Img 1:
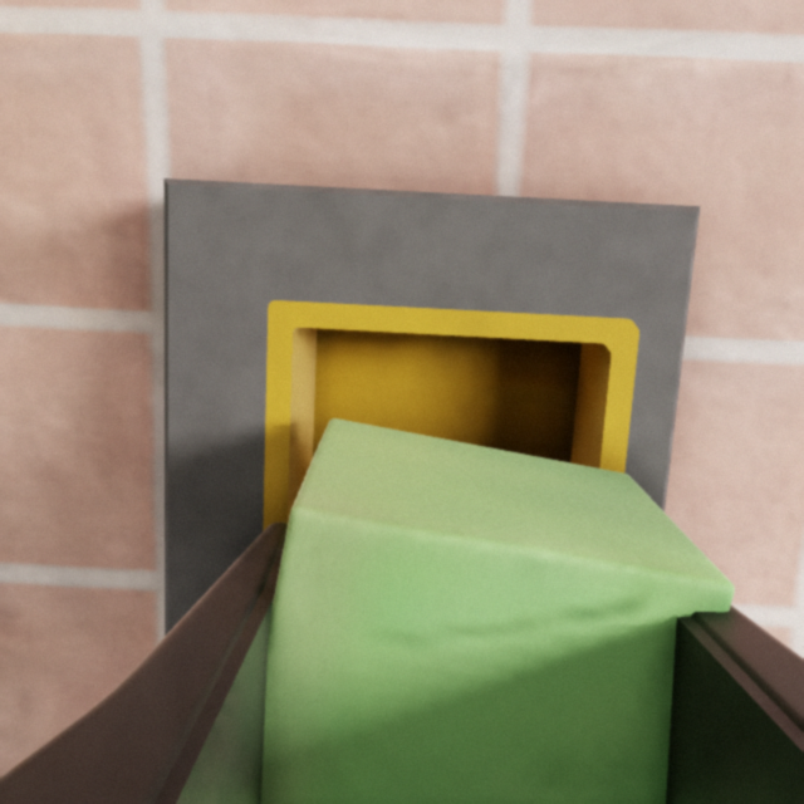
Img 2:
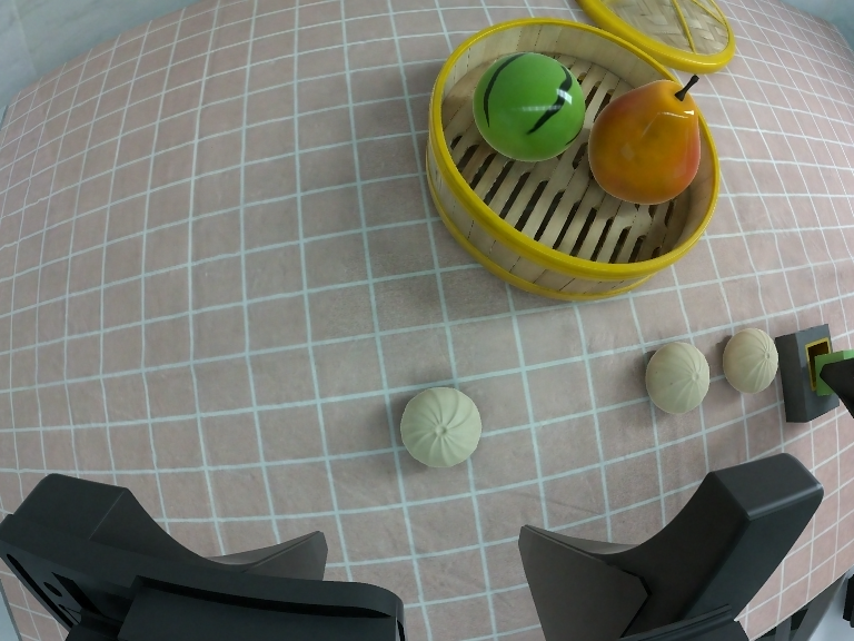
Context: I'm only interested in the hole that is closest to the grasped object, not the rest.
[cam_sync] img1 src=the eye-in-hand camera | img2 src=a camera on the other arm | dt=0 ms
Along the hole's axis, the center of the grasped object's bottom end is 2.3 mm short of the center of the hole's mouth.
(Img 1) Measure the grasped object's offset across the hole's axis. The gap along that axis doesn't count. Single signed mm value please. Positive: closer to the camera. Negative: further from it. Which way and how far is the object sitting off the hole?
-10.9

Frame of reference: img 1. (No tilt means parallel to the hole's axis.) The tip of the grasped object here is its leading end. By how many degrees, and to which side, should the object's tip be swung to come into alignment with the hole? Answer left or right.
3.2 degrees, right

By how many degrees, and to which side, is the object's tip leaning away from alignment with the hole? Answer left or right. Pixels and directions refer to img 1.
3.2 degrees, left

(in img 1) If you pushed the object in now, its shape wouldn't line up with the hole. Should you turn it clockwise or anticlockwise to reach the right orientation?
Turn it anticlockwise.

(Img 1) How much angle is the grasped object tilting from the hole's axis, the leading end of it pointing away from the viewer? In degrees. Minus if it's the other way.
-0.1
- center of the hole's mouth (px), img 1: [441, 490]
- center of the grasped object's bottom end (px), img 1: [448, 587]
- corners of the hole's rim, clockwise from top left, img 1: [292, 325], [612, 344], [582, 645], [284, 625]
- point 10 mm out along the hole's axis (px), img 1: [441, 519]
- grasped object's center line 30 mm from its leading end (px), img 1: [472, 736]
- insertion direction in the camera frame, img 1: [0.04, -0.20, 0.98]
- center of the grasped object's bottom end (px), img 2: [824, 374]
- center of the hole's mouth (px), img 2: [820, 363]
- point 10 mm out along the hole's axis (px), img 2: [828, 362]
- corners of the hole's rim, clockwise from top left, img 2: [807, 347], [827, 340], [832, 378], [813, 387]
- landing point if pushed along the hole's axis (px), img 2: [823, 375]
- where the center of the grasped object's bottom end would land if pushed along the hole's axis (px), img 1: [448, 580]

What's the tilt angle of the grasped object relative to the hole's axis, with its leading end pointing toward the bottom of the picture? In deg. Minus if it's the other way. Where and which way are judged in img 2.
0.6

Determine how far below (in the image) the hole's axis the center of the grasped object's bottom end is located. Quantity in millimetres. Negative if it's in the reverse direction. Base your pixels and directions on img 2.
10.5
